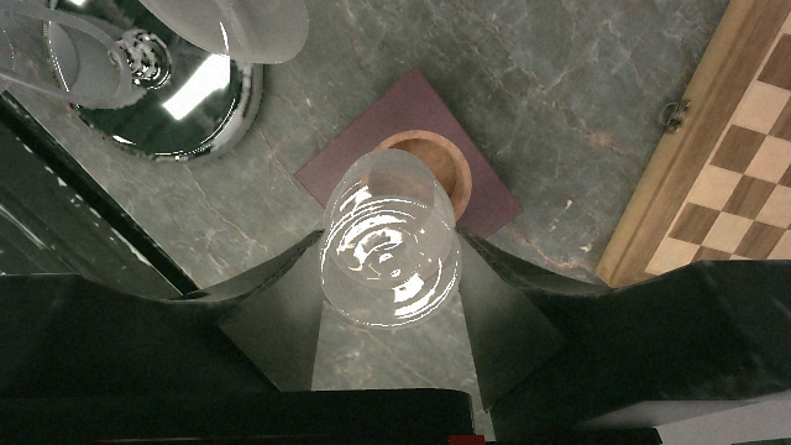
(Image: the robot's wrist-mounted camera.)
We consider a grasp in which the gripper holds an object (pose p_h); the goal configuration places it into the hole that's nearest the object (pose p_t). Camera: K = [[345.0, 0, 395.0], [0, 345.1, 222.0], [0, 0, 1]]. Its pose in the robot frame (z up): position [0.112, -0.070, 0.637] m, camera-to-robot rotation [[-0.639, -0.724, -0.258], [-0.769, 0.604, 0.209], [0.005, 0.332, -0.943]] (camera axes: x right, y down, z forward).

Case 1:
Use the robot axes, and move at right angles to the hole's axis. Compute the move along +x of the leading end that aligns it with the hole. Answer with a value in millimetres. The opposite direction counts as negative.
-9

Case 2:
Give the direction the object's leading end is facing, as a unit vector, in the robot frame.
[-0.01, 0.03, -1.00]

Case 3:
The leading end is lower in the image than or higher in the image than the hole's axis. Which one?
Lower

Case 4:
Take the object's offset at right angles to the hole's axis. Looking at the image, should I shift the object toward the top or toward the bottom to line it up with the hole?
Shift it toward the top of the image.

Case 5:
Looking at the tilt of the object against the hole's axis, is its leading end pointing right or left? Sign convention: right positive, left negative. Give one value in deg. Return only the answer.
-1

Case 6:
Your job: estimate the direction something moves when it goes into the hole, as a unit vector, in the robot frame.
[0.00, 0.00, -1.00]

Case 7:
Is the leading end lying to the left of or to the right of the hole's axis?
Left

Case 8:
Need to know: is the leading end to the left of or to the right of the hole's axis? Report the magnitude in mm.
19 mm left

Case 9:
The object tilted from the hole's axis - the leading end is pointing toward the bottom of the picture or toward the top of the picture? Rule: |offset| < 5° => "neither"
neither

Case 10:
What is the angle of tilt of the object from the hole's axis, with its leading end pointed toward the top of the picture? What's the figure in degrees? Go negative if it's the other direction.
-1

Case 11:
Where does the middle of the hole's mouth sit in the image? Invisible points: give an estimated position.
[415, 187]

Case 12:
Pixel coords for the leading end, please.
[389, 197]

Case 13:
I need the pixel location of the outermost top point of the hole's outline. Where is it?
[416, 138]

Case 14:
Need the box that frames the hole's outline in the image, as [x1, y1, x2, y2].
[367, 138, 463, 232]

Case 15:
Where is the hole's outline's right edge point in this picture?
[463, 187]

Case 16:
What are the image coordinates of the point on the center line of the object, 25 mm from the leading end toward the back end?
[389, 207]

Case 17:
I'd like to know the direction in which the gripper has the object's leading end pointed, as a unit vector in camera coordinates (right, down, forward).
[-0.02, -0.31, 0.95]

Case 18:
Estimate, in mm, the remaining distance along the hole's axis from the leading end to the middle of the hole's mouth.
Can't tell exactly when looking along the axis: probably 4 to 30 mm. A side view would settle it.

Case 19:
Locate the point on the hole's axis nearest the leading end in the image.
[416, 191]

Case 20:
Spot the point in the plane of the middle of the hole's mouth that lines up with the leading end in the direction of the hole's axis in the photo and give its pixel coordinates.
[389, 194]
